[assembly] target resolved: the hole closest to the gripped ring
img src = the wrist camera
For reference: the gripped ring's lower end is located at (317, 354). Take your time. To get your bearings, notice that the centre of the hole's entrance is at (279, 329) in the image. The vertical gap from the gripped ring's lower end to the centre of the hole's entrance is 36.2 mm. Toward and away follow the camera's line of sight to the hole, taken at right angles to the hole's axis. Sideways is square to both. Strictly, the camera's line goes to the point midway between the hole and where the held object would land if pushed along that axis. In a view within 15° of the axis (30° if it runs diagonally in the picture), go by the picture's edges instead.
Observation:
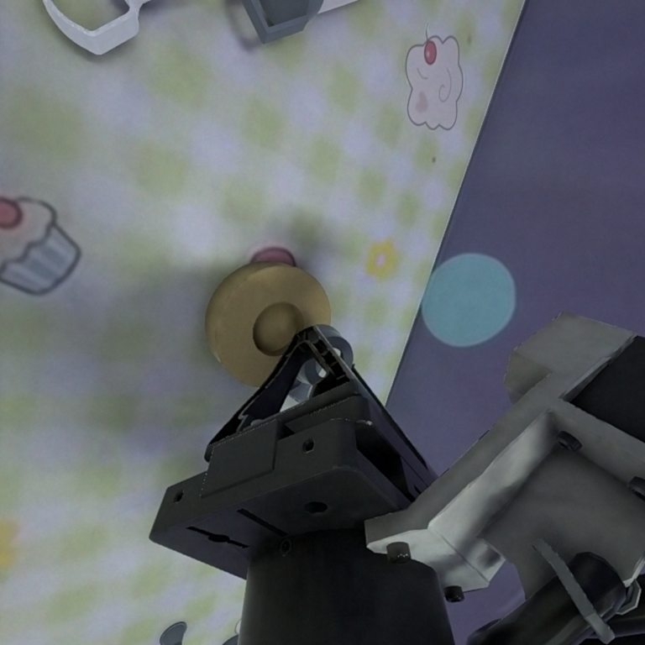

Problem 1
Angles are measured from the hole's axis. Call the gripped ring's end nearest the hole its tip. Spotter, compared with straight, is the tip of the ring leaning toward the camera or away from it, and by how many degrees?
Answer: Away from the camera, 6.6°
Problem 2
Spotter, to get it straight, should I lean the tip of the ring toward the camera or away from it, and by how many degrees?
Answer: Toward the camera, 6.6°
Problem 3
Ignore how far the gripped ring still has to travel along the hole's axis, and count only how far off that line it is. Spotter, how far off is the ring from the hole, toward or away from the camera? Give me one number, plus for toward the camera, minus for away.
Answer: -7 mm
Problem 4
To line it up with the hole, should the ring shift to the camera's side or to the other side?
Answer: the camera's side
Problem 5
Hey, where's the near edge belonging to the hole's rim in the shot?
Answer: (258, 315)
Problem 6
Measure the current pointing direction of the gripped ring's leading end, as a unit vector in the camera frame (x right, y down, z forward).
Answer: [-0.48, -0.25, 0.84]
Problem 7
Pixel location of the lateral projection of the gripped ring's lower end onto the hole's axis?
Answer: (309, 349)
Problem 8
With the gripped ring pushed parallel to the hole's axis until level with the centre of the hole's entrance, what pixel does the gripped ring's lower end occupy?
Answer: (287, 334)
